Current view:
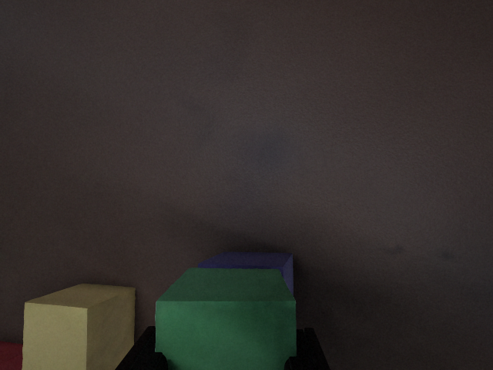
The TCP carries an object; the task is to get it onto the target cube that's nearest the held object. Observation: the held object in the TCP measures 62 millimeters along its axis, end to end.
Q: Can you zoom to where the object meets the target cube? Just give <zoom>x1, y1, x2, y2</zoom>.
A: <zoom>150, 170, 350, 370</zoom>
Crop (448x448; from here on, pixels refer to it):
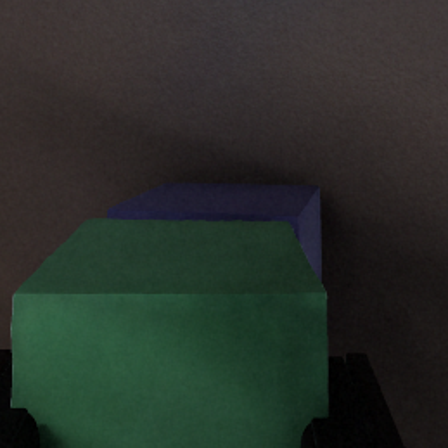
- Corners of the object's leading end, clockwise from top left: (85, 217), (290, 217), (291, 434), (83, 433)
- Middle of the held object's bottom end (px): (187, 325)
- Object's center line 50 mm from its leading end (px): (174, 422)
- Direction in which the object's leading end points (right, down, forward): [0.01, 0.04, 1.00]
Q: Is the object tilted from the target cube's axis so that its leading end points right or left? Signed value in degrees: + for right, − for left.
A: -13
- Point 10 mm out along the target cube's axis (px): (188, 328)
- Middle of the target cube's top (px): (198, 316)
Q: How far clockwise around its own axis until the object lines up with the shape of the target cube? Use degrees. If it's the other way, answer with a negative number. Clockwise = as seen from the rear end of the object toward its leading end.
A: 0
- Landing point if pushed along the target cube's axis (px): (196, 314)
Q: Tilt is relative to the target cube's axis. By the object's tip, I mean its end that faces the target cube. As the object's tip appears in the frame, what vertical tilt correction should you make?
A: Tip tilted down
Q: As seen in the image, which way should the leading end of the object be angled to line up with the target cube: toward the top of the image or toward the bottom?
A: bottom
